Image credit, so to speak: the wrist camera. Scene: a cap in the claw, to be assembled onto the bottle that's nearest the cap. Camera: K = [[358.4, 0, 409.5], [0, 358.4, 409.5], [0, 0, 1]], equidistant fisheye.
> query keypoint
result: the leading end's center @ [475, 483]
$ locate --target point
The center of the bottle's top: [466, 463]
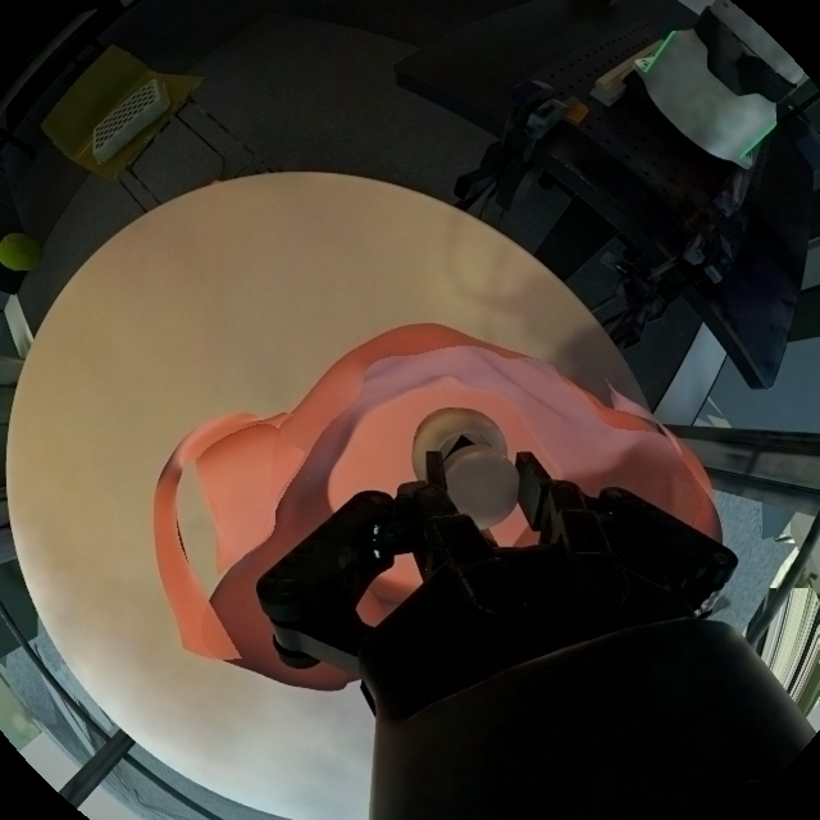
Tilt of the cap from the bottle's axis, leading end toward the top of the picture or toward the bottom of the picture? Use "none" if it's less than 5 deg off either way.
Up

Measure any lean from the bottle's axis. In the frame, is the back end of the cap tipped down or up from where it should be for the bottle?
down

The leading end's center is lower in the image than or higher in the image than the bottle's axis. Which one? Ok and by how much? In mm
Lower, 8.7 mm

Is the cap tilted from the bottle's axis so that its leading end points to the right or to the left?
Left

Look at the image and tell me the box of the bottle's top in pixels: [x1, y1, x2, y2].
[436, 433, 496, 493]

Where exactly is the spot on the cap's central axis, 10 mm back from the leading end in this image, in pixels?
[480, 491]

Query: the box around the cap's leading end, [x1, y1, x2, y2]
[435, 444, 512, 519]

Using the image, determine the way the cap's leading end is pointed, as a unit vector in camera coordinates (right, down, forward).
[-0.06, -0.17, 0.98]

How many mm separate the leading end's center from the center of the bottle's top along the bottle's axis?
Can't tell exactly when looking along the axis: probably 0 to 19 mm. A look from the side would help.

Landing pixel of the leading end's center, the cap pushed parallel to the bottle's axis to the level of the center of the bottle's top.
[473, 480]
